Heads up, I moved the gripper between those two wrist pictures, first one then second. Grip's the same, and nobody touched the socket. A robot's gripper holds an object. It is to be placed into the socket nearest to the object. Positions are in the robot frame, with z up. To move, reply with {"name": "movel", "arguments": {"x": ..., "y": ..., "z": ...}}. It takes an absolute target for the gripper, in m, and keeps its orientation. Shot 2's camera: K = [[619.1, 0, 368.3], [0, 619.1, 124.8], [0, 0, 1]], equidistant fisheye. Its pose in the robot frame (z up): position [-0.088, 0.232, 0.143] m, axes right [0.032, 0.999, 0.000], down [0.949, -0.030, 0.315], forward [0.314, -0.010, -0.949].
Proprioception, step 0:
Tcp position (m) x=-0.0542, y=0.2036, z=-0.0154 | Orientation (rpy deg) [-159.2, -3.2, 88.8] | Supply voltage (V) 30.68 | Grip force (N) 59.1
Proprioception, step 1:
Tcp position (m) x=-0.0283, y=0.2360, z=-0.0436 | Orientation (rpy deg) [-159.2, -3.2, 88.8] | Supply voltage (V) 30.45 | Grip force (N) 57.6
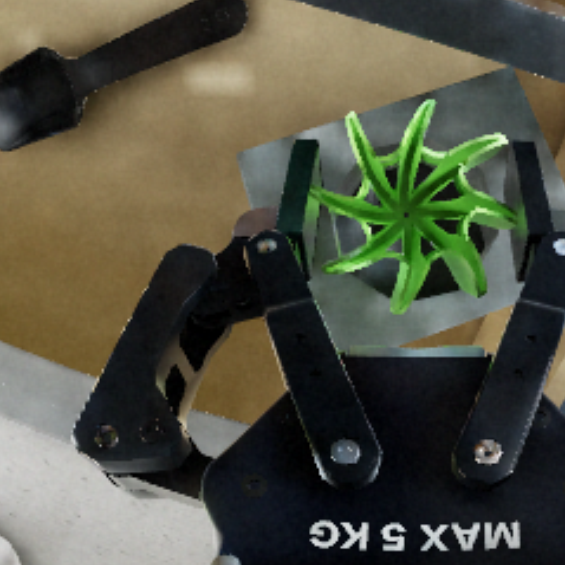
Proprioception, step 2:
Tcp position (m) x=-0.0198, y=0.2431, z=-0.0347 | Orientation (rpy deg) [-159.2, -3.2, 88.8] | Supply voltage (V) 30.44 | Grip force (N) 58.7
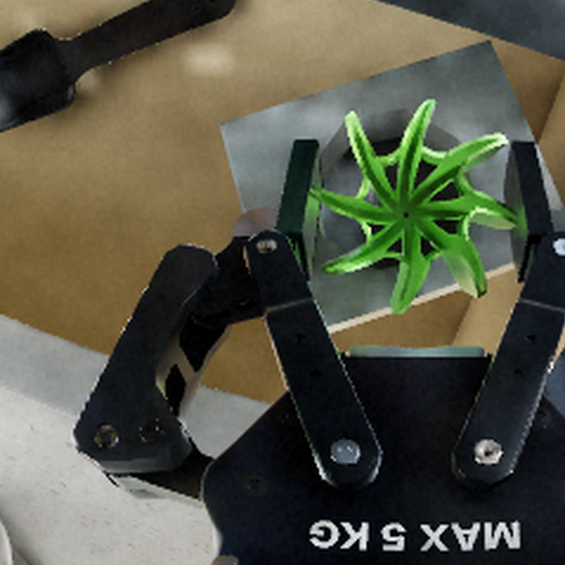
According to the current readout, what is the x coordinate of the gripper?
-0.0198 m

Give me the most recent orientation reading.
[-159.2, -3.2, 88.8]
